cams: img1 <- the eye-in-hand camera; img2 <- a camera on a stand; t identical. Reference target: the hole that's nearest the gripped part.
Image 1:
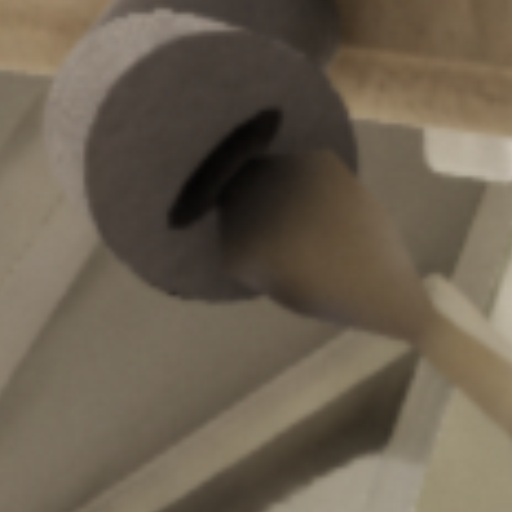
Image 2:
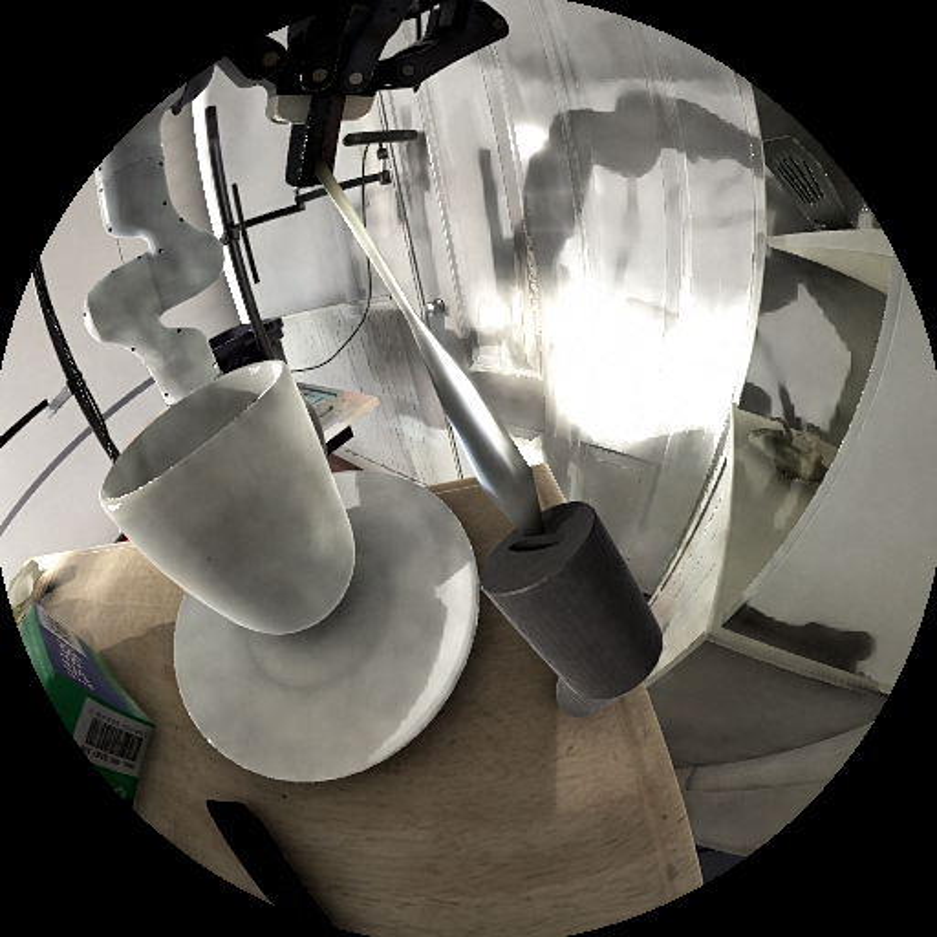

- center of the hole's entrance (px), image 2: (534, 543)
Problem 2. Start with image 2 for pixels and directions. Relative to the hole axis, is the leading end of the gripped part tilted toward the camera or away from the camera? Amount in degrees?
toward, 4°
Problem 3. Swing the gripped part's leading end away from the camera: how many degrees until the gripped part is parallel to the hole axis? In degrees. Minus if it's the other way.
+4
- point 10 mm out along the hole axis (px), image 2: (512, 512)
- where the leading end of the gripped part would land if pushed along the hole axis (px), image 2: (537, 539)
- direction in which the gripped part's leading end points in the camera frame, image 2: [0.49, 0.87, 0.06]
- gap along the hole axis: 1.4 mm
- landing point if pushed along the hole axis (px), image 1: (235, 177)
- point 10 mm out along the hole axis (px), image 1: (240, 178)
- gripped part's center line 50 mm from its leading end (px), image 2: (434, 356)
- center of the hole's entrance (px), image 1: (225, 168)
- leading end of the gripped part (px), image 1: (237, 178)
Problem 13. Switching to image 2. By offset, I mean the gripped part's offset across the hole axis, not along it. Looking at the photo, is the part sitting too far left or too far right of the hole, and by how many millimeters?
Too far right, 1.3 mm
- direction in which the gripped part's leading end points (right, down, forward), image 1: [-0.44, -0.25, 0.86]
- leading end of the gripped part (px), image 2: (534, 535)
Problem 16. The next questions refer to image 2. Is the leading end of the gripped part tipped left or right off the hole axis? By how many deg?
left, 7°
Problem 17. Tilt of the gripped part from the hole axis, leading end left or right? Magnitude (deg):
left, 7°
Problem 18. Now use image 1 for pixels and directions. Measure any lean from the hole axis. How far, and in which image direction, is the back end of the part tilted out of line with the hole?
5° to the right
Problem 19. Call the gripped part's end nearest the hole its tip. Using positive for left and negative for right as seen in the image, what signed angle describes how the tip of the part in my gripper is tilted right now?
5°
